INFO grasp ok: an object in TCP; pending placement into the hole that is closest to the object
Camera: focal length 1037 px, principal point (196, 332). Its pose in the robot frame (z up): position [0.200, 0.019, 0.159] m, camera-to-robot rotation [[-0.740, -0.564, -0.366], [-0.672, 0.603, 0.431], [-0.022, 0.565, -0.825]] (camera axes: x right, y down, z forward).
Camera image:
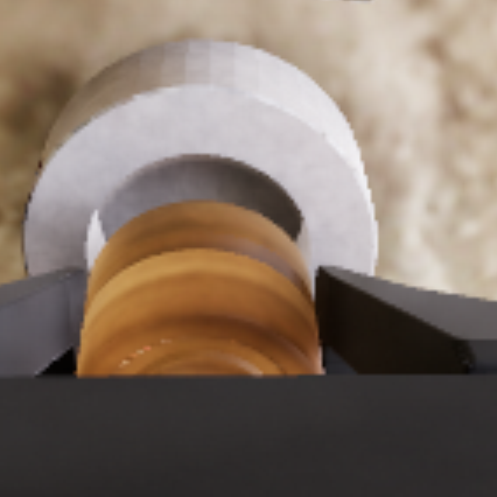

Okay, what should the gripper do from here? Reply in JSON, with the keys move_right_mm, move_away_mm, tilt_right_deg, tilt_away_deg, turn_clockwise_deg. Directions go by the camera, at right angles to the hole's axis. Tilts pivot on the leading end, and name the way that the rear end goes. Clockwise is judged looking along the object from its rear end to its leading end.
{"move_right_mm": -0.4, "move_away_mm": -2.0, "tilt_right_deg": -1, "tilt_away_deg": -7, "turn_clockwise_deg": 0}
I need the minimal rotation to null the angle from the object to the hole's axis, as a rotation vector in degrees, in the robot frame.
[4, 5, 0]
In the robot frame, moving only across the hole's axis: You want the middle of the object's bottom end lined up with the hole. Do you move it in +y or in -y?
-y
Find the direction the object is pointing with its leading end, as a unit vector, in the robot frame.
[0.09, -0.07, -0.99]
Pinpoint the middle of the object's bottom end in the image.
(199, 288)
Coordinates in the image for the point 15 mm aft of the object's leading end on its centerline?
(199, 354)
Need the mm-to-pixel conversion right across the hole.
6.5
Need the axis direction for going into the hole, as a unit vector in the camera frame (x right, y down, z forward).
[0.02, -0.56, 0.82]
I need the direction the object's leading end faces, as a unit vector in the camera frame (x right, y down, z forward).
[0.00, -0.66, 0.76]
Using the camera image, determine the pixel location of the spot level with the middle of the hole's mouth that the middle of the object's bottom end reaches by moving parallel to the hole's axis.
(200, 267)
